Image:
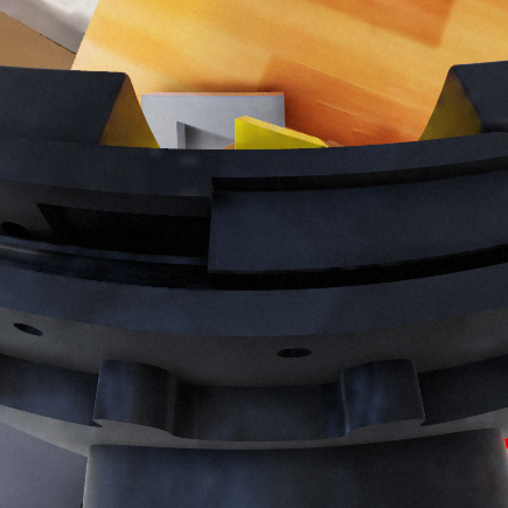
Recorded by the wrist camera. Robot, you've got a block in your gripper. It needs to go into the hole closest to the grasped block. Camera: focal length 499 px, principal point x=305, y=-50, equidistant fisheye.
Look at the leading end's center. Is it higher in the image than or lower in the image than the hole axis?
Higher
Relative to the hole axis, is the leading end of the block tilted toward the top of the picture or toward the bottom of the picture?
Down
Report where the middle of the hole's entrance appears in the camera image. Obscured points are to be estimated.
x=214, y=181
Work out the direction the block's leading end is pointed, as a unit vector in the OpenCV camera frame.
[-0.05, 0.30, 0.95]
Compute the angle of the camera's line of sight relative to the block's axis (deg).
9 degrees
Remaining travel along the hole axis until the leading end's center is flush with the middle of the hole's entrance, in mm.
Can't tell exactly when looking along the axis: probably 23 to 46 mm. A side view would settle it.
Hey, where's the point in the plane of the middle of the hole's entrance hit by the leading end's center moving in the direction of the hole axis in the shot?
x=282, y=164
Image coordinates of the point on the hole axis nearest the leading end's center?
x=205, y=198
